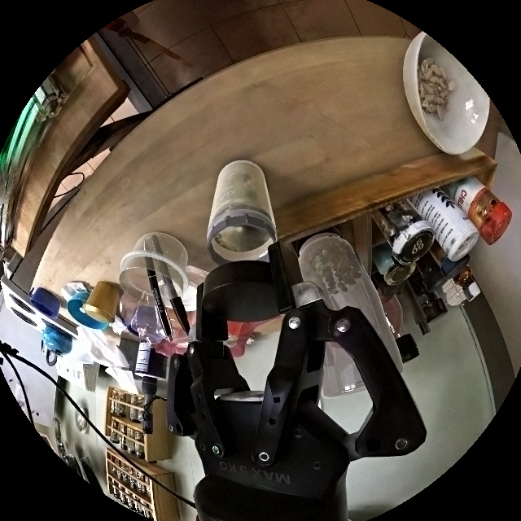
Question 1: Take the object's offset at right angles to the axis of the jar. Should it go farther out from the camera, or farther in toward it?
Farther in toward the camera, 7.2 mm.
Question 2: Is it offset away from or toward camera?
Away
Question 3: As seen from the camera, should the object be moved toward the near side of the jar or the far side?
near
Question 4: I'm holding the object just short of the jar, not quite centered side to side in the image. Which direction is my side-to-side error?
Rightward.
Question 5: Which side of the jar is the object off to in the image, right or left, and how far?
Right, 2.4 mm
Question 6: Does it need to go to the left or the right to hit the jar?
left
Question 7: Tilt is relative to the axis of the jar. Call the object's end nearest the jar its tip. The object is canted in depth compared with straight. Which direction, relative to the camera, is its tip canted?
Toward the camera
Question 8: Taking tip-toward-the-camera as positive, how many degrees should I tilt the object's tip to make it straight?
-3 degrees
